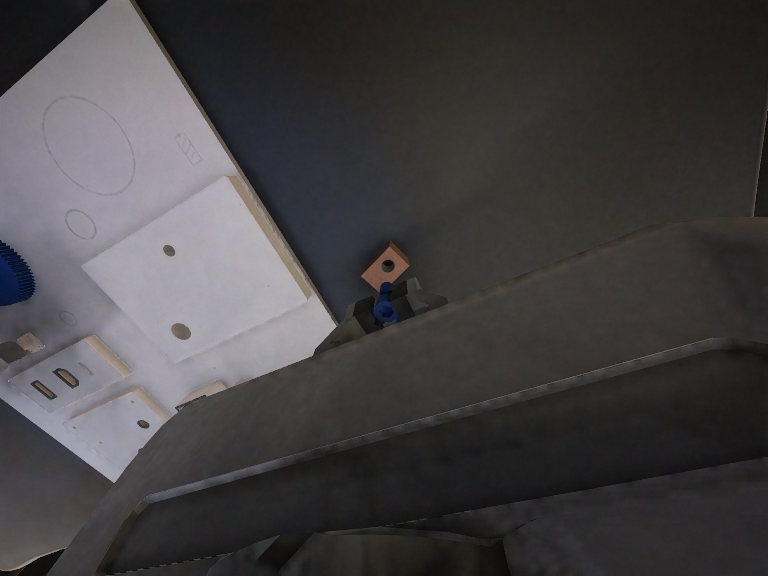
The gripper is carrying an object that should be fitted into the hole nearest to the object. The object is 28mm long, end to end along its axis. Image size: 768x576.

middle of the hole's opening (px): [387, 266]
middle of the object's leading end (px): [386, 287]
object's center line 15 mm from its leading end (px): [386, 299]
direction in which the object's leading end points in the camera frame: [0.04, -0.46, 0.89]
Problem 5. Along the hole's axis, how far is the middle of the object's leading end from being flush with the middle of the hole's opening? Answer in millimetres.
Hard to tell from this far: roughly 30 to 50 mm. A closer look would help.
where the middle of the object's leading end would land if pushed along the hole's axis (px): [387, 270]
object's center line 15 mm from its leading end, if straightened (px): [386, 297]
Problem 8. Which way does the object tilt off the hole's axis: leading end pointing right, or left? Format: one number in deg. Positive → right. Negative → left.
0
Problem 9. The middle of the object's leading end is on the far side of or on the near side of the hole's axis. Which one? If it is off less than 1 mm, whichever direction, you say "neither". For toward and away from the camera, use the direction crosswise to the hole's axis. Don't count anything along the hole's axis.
far side
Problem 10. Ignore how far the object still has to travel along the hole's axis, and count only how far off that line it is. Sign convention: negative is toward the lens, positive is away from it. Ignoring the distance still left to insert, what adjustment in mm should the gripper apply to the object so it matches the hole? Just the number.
-3.3
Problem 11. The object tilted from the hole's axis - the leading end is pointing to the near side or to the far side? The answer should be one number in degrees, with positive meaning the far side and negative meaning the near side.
-6
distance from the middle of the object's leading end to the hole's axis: 3.3 mm
